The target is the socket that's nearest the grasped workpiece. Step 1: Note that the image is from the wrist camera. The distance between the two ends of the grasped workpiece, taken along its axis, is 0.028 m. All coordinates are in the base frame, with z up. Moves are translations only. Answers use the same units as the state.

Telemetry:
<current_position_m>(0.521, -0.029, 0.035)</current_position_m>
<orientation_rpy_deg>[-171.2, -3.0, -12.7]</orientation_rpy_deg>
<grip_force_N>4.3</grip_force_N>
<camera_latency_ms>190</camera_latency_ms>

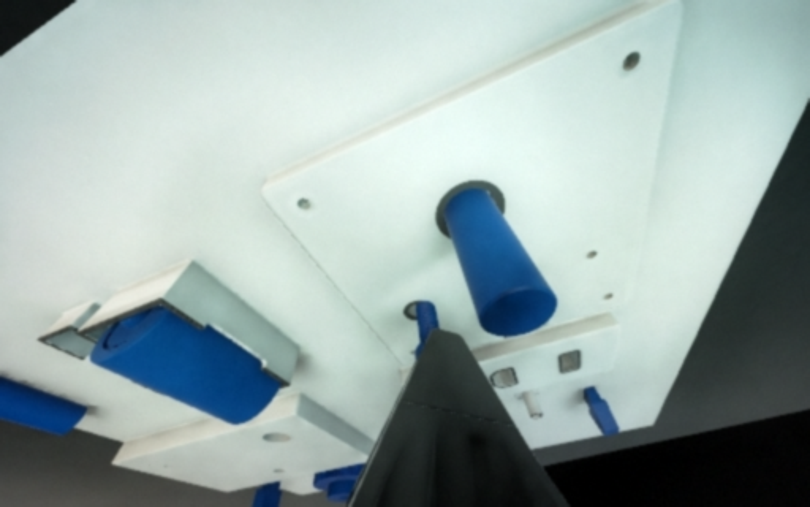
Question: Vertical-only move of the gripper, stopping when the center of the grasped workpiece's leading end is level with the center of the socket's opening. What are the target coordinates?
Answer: (0.521, -0.029, 0.034)

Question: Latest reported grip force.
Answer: 4.3 N
